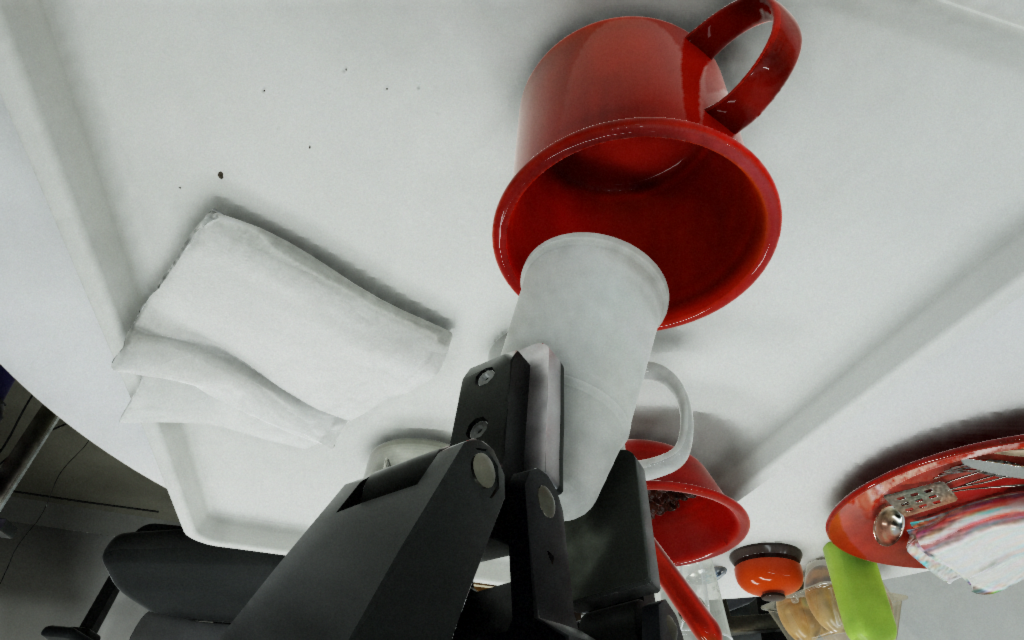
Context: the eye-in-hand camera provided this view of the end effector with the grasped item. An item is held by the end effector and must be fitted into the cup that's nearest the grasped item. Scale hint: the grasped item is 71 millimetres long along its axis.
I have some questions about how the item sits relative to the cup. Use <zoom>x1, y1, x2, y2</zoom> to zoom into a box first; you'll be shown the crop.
<zoom>340, 30, 900, 590</zoom>
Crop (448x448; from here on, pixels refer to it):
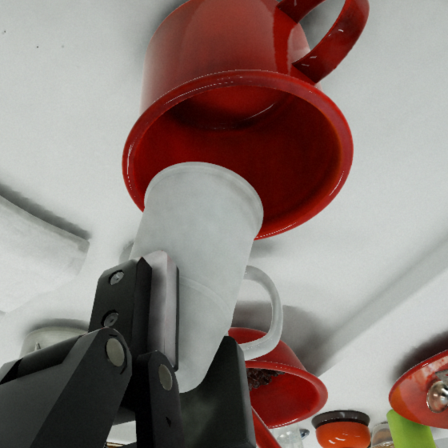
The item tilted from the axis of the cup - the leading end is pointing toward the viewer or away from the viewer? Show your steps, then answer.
Leading end at [202, 208]
30 mm back along its center line: [185, 267]
If it were straight, that would be at [205, 272]
The difference has a component of 3.9 px toward the viewer
At about 1.72 px/mm, that's 3.9 / 1.72 = 2.3 mm
Its rear end leans asin(2.3 / 30) = 4° that way, so its leading end points away from the viewer
Answer: away
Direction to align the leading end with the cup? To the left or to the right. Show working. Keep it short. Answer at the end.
Leading end at [202, 208], cup at [233, 175]
Gap along the axis ≈ 18.6 mm
Pushed straight in, it lands at [201, 175]
Its miss has a component of 31.9 px to the left
Scale that way ≈ 2.49 px/mm
Offset = 31.9 / 2.49 = 12.8 mm
Answer: right
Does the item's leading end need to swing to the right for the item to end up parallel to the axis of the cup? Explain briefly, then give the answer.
Leading end at [202, 208]
30 mm back along its center line: [185, 267]
If it were straight, that would be at [205, 272]
The difference has a component of 19.5 px to the left
At about 2.92 px/mm, that's 19.5 / 2.92 = 6.7 mm
Its rear end leans asin(6.7 / 30) = 13° that way, so its leading end points to the right
Answer: no
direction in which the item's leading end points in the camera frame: [0.29, -0.71, 0.64]
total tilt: 14°
